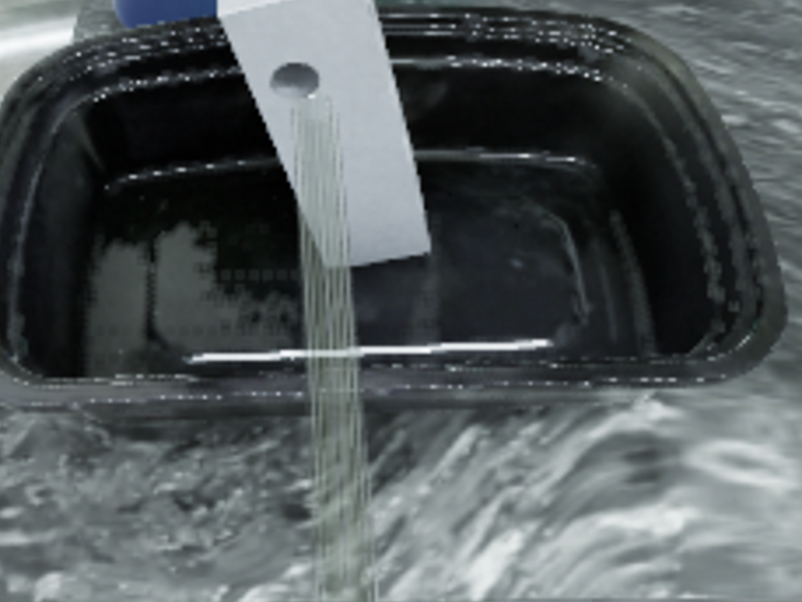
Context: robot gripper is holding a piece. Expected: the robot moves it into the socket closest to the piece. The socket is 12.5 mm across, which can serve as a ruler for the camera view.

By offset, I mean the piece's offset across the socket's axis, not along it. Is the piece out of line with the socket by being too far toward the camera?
Yes
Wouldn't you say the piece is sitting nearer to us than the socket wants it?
Yes
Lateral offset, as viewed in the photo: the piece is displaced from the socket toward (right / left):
Right
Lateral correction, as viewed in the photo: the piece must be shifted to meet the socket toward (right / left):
Left
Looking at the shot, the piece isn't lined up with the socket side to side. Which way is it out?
Right
